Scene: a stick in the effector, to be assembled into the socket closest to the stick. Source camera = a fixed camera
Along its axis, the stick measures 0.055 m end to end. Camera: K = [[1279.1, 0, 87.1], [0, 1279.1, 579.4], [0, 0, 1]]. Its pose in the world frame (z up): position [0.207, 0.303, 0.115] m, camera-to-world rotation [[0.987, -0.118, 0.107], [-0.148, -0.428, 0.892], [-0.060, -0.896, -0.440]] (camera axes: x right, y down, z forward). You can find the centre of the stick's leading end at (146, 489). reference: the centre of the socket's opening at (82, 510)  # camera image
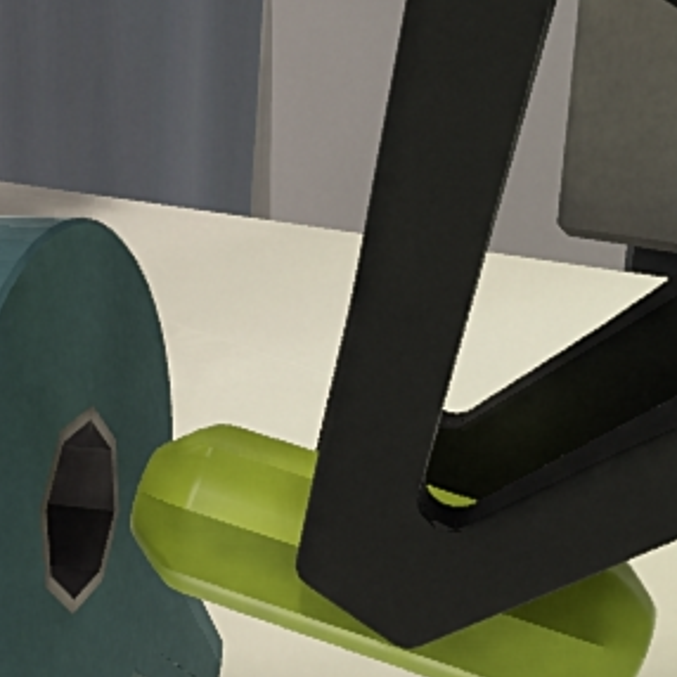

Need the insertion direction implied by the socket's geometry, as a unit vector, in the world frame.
[-0.86, 0.51, 0.00]
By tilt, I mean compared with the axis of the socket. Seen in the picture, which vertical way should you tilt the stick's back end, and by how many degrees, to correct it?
Up, 12°
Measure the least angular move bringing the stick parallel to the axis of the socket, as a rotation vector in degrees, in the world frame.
[-7, -12, -2]
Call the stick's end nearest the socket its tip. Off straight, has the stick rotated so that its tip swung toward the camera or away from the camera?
Toward the camera
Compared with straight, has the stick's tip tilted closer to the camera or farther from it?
Closer to the camera.
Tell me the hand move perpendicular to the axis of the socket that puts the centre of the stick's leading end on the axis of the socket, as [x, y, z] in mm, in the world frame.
[0.2, 0.3, -3.5]
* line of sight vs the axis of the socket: 68°
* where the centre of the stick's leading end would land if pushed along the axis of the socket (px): (79, 483)
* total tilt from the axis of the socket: 14°
